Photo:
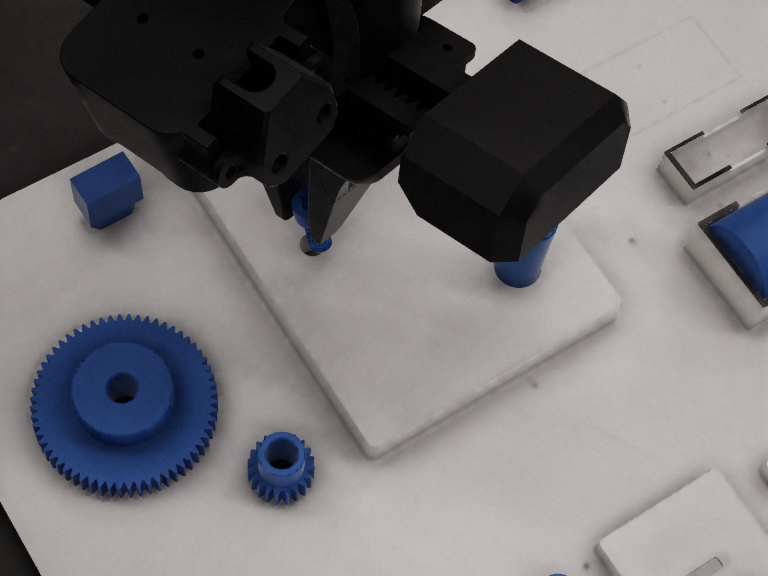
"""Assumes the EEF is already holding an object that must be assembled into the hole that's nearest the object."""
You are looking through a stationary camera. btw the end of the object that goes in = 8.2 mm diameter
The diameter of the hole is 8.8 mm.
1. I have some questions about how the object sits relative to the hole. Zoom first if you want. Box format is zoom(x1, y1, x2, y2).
zoom(260, 200, 360, 300)
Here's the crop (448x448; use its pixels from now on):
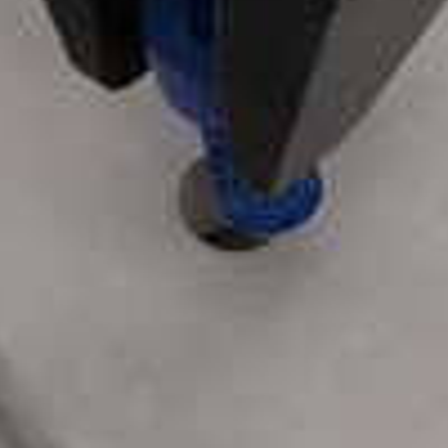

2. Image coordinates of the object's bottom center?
[271, 193]

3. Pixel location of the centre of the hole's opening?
[234, 199]

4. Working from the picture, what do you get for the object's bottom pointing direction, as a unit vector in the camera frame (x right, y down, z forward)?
[0.10, 0.47, 0.88]

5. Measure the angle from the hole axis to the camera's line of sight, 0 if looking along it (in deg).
27 degrees

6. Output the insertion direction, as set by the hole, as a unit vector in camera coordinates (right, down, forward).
[-0.08, 0.42, 0.90]

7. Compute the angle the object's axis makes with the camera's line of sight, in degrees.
31 degrees

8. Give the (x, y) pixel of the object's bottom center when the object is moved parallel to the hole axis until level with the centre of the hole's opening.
[270, 204]

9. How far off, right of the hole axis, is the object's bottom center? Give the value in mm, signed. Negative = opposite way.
2.9

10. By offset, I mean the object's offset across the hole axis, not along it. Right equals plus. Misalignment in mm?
2.9 mm

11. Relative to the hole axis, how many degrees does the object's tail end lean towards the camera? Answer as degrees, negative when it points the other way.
-3
